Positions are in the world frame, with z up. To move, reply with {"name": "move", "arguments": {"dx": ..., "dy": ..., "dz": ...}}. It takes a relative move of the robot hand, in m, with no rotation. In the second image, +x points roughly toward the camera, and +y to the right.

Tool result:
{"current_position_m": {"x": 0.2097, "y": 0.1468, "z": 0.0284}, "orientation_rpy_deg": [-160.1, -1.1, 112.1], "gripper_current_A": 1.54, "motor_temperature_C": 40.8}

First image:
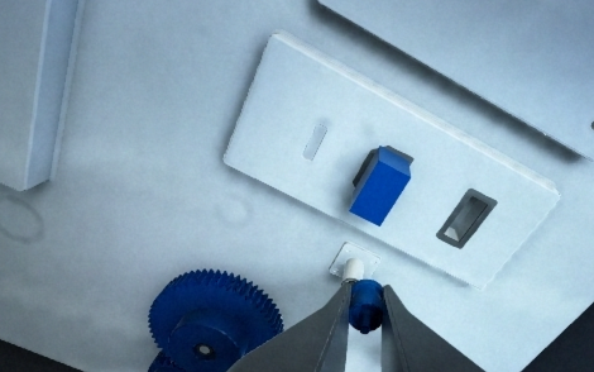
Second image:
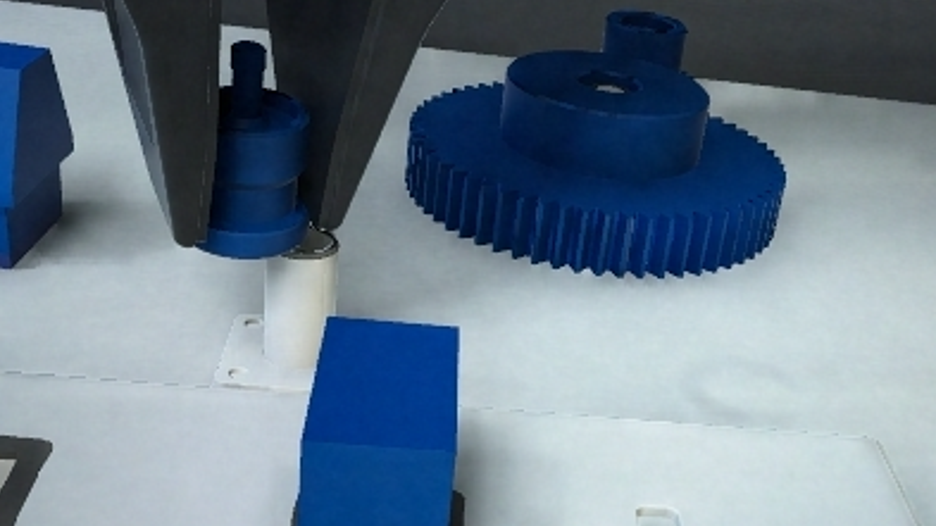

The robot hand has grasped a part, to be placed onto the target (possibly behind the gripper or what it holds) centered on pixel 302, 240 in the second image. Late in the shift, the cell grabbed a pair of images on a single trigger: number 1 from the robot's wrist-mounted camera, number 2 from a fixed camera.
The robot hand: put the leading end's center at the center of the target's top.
{"name": "move", "arguments": {"dx": -0.0005, "dy": 0.0066, "dz": -0.0011}}

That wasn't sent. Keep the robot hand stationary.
{"name": "move", "arguments": {"dx": 0.0000, "dy": 0.0000, "dz": 0.0000}}
